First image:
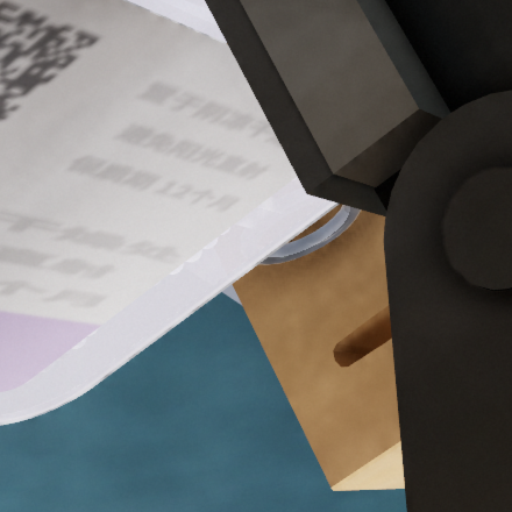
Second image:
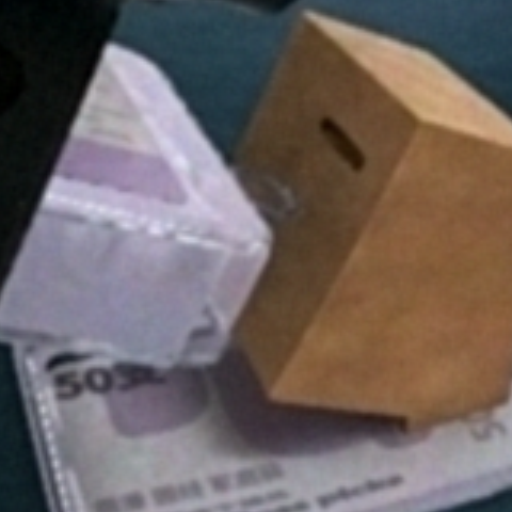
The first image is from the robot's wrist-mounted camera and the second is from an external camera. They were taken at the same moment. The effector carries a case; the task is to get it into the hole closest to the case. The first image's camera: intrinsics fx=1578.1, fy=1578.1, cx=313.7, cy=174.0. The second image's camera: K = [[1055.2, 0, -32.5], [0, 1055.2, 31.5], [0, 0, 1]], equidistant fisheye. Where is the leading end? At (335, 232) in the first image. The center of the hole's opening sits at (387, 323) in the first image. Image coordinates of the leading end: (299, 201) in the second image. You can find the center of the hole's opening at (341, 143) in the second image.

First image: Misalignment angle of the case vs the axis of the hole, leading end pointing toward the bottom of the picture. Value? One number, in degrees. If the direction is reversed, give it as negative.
1
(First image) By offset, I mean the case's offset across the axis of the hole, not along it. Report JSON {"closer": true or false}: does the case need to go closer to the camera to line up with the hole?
{"closer": true}
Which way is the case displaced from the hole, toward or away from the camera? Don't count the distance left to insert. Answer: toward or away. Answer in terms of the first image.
away
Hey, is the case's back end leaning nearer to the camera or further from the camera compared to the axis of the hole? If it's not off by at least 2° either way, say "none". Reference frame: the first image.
none
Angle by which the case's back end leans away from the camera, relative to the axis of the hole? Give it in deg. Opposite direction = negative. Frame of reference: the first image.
0
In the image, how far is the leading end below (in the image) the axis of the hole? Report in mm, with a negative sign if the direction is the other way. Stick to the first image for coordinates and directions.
-7.6
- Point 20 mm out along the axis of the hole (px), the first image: (277, 306)
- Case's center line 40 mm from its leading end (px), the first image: (72, 160)
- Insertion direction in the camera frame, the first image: [0.51, 0.15, 0.85]
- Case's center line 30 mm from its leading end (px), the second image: (106, 157)
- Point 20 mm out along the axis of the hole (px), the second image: (219, 109)
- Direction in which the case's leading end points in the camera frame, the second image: [0.94, 0.25, 0.22]
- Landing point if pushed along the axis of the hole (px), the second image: (309, 204)
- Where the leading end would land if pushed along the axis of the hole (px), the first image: (344, 234)
